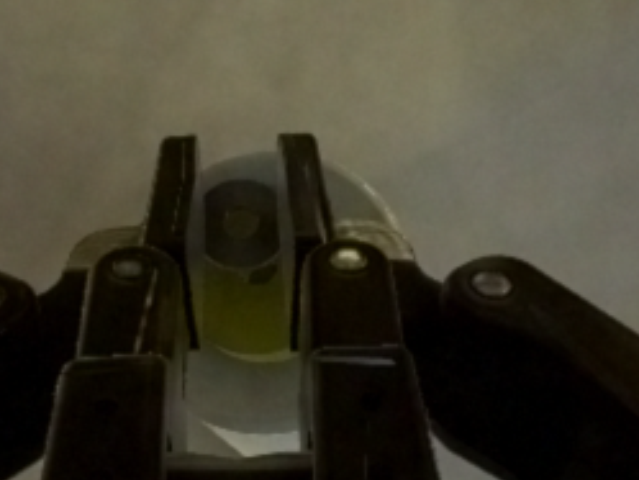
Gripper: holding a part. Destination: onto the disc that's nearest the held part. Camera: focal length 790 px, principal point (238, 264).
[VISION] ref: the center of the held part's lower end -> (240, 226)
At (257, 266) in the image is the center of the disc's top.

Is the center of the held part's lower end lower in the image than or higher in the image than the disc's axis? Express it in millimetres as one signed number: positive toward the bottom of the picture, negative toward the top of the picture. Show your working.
Leading end at (240, 226), disc at (257, 266)
Gap along the axis ≈ 7.2 mm
Pushed straight on, it lands at (247, 237)
Its miss has a component of 29.6 px toward the top of the picture
Scale that way ≈ 4.69 px/mm
Offset = 29.6 / 4.69 = 6.3 mm
=> -6.3
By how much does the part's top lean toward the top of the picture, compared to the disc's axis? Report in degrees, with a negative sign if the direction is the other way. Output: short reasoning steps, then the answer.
Leading end at (240, 226)
10 mm back along its center line: (239, 205)
If it were straight, that would be at (230, 210)
The difference has a component of 4.2 px toward the top of the picture
At about 5.1 px/mm, that's 4.2 / 5.1 = 0.8 mm
Its top leans asin(0.8 / 10) = 5° that way, so its leading end points toward the bottom of the picture
=> 5
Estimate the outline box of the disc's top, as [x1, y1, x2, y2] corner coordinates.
[172, 182, 347, 354]
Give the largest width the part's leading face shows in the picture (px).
96 px
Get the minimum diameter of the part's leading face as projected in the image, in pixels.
88 px
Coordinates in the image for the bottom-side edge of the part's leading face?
(240, 271)
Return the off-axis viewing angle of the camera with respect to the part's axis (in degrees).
23 degrees
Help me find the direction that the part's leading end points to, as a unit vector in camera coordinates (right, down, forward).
[0.02, 0.34, 0.94]
